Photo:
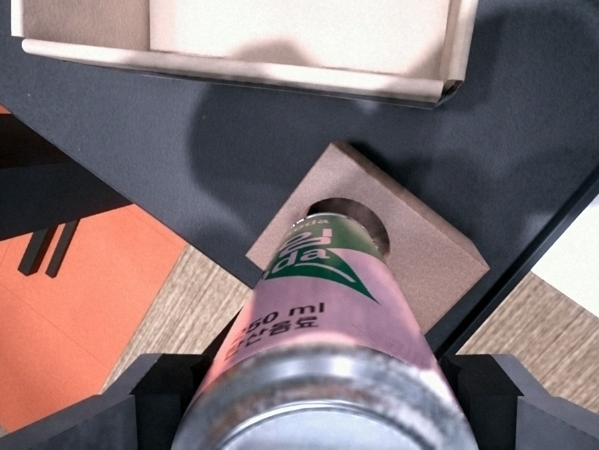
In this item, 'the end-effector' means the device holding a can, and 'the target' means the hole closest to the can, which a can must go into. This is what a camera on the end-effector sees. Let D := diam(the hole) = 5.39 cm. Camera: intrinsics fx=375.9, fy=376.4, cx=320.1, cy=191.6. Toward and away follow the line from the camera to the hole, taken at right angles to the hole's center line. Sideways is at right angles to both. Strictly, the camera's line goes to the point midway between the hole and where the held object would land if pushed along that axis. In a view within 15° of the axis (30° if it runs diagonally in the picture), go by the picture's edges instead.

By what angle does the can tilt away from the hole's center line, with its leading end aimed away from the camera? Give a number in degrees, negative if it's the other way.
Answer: 7
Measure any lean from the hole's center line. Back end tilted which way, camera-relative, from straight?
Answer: Toward the camera.
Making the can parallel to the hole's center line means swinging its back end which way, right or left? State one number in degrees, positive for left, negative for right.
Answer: 8
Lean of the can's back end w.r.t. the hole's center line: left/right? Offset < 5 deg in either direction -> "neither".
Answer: right
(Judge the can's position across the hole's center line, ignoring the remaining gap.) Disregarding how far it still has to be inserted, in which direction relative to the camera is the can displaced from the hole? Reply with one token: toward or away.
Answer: away
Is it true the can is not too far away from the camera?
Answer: No
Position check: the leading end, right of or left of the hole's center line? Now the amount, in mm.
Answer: left, 1.5 mm
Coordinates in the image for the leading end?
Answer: (327,263)
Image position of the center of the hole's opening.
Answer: (338,247)
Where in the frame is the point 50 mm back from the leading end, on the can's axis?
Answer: (326,303)
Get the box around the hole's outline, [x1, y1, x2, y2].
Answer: [290, 197, 389, 295]
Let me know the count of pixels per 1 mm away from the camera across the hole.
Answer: 1.8
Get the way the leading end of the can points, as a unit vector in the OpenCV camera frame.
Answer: [0.02, -0.11, 0.99]
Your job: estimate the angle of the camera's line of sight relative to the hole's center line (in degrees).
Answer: 20 deg
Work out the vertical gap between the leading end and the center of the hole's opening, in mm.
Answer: 14.1 mm
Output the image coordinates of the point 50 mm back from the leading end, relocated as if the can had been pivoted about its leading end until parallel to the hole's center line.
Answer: (303,309)
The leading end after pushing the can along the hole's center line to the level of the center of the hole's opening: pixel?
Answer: (331,254)
